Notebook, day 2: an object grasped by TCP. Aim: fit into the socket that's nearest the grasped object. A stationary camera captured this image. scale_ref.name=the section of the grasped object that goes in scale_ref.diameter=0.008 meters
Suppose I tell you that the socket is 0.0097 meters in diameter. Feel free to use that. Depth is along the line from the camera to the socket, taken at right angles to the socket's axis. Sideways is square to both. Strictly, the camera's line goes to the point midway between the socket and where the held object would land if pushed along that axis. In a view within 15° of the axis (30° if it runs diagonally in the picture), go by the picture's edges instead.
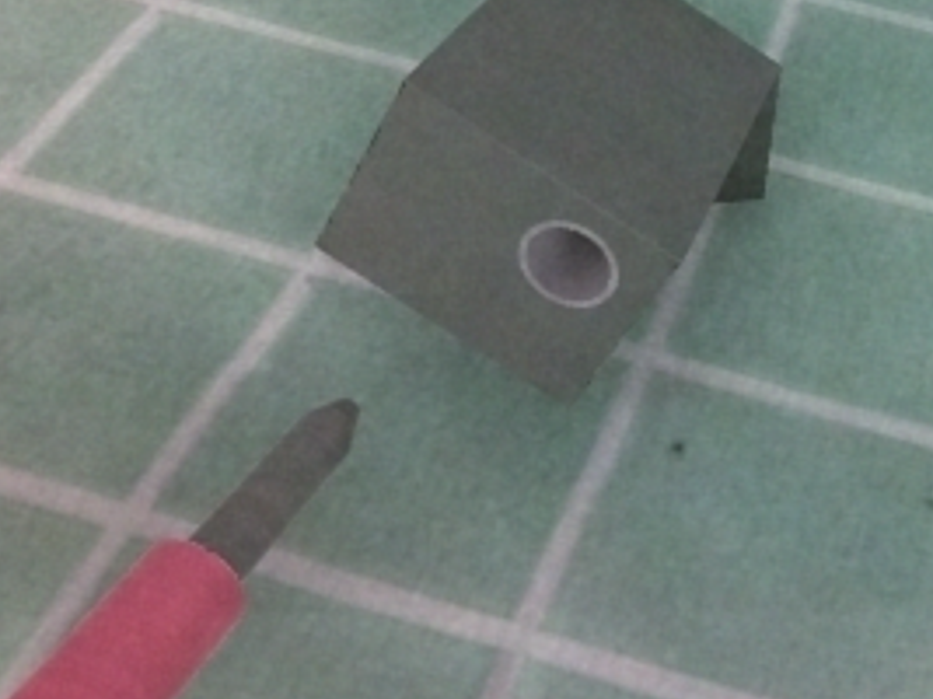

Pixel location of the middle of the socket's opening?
(568, 264)
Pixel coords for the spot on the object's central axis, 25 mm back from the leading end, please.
(140, 646)
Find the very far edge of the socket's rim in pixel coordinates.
(548, 291)
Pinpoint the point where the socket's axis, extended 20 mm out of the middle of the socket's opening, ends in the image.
(489, 389)
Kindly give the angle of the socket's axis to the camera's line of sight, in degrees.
43 deg
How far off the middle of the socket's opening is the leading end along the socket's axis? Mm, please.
34 mm
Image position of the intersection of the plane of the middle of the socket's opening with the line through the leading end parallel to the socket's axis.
(518, 182)
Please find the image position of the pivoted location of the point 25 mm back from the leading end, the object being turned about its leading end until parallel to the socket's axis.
(155, 663)
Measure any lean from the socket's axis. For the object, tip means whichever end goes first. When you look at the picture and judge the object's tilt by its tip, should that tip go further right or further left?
The tip should go further left.
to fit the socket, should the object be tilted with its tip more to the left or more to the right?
left
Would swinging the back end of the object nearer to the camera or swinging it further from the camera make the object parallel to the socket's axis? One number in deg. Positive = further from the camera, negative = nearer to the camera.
2
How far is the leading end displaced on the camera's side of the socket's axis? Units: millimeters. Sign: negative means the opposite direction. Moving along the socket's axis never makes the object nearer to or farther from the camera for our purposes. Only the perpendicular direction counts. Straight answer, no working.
6
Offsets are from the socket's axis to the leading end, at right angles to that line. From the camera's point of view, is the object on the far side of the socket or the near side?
The near side
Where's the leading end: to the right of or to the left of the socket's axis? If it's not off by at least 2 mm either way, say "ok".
left
